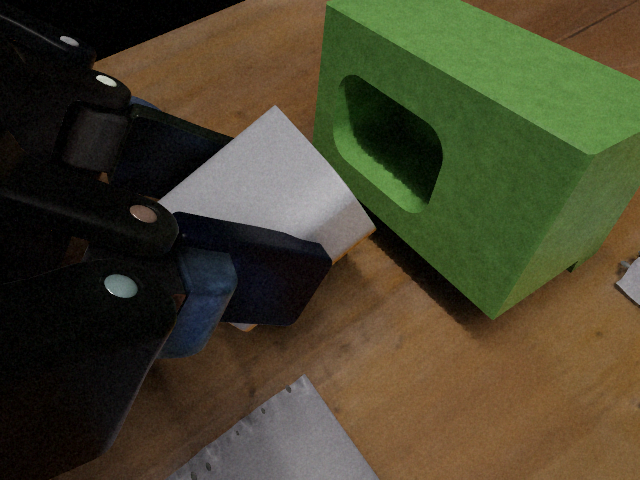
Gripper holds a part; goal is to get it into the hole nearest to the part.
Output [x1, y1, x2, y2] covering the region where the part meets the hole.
[180, 0, 520, 340]
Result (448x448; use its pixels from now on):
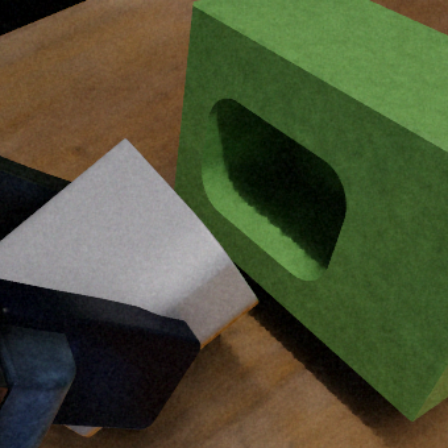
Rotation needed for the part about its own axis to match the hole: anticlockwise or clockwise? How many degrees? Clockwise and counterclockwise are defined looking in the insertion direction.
6° clockwise
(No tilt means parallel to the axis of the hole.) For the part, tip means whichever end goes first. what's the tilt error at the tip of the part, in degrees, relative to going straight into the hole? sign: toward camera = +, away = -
+29°
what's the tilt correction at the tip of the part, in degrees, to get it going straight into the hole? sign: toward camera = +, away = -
-29°
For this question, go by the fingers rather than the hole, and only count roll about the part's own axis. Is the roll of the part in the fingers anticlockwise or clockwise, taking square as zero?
clockwise
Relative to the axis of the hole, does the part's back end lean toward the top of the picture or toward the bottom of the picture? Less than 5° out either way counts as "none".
down
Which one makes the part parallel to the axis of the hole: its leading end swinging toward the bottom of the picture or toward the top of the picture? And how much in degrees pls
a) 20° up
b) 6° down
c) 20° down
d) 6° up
c
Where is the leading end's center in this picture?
(190, 218)
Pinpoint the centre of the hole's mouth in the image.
(264, 189)
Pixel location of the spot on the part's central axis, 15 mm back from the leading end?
(131, 266)
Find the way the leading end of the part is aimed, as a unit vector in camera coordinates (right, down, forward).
[0.78, -0.62, -0.05]
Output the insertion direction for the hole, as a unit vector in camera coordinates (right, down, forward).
[0.81, -0.36, 0.47]
